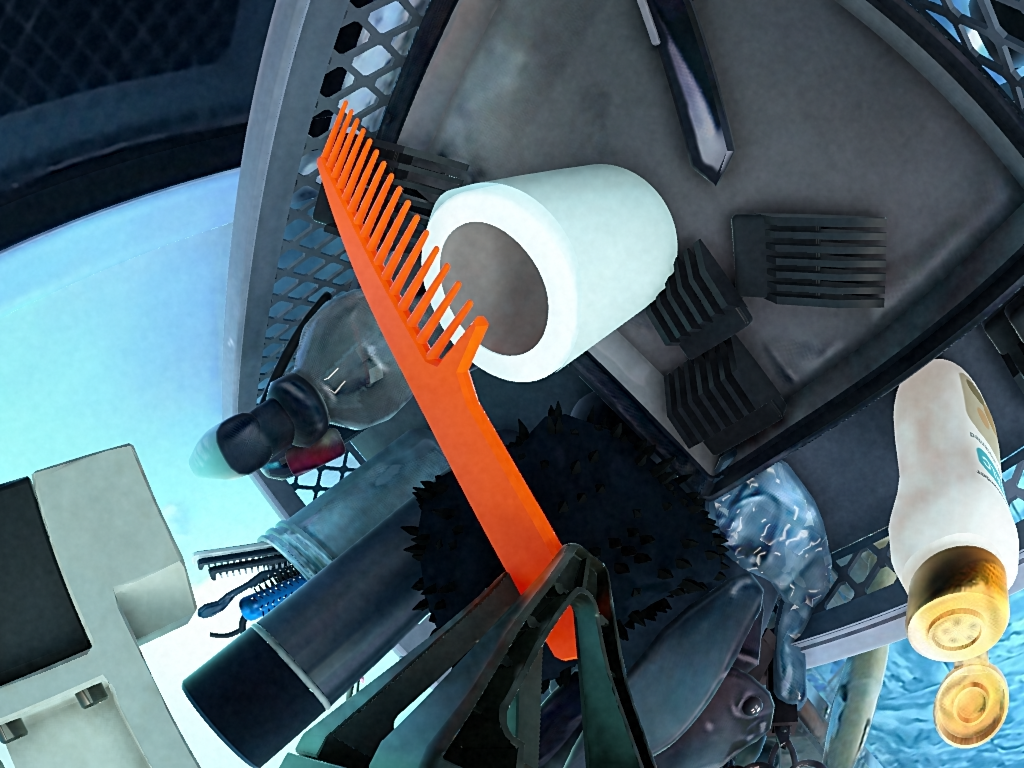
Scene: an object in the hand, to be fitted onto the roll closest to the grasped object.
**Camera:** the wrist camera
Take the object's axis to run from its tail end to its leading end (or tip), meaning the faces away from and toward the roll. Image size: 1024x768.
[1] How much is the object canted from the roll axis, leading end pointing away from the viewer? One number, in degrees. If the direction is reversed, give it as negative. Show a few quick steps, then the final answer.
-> Leading end at [438, 335]
10 mm back along its center line: [409, 340]
If it were straight, that would be at [414, 347]
The difference has a component of 1.3 px away from the viewer
At about 2.07 px/mm, that's 1.3 / 2.07 = 0.6 mm
Its tail end leans asin(0.6 / 10) = 3° that way, so its leading end points toward the viewer
Answer: -3
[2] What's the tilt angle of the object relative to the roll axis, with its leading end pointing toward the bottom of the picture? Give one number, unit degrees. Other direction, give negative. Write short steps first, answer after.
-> Leading end at [438, 335]
10 mm back along its center line: [409, 340]
If it were straight, that would be at [414, 347]
The difference has a component of 8.9 px toward the top of the picture
At about 3.54 px/mm, that's 8.9 / 3.54 = 2.5 mm
Its tail end leans asin(2.5 / 10) = 14° that way, so its leading end points toward the bottom of the picture
Answer: 14
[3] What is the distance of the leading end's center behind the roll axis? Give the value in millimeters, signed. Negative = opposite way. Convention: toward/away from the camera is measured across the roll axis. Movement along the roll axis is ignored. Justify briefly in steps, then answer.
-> Leading end at [438, 335], roll at [487, 292]
Gap along the axis ≈ 27.5 mm
Pushed straight on, it lands at [496, 305]
Its miss has a component of 2.7 px toward the viewer
Scale that way ≈ 2.18 px/mm
Offset = 2.7 / 2.18 = 1.2 mm
Answer: -1.2
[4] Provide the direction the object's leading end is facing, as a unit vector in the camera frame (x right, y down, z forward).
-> [0.73, -0.20, 0.66]
